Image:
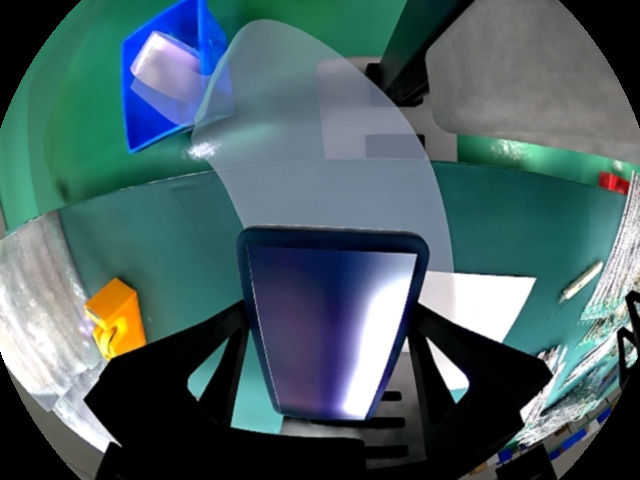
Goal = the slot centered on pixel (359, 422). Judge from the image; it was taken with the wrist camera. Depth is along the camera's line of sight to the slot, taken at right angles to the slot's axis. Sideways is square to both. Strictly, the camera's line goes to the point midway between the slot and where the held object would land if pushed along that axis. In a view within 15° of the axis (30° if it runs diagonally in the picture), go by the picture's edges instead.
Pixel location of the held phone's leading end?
(322, 416)
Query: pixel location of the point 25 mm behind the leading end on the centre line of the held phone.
(323, 404)
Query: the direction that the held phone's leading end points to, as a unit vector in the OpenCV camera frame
[-0.01, 0.91, 0.40]
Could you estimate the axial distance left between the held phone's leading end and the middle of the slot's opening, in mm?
4.0
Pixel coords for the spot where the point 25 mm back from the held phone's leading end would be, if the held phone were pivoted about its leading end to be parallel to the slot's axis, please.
(326, 404)
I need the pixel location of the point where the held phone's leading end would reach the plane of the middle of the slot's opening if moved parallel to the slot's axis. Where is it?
(322, 418)
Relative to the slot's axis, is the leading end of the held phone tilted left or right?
Right
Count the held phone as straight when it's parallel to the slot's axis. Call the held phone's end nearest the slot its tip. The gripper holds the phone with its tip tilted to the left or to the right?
The tip is tilted to the right.
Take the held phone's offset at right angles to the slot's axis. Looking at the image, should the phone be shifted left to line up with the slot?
No
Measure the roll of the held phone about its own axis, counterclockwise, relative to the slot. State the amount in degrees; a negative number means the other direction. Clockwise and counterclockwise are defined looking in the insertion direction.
1
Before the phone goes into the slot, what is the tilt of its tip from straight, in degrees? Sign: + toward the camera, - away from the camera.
-3°
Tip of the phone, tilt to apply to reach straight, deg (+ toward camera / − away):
3°
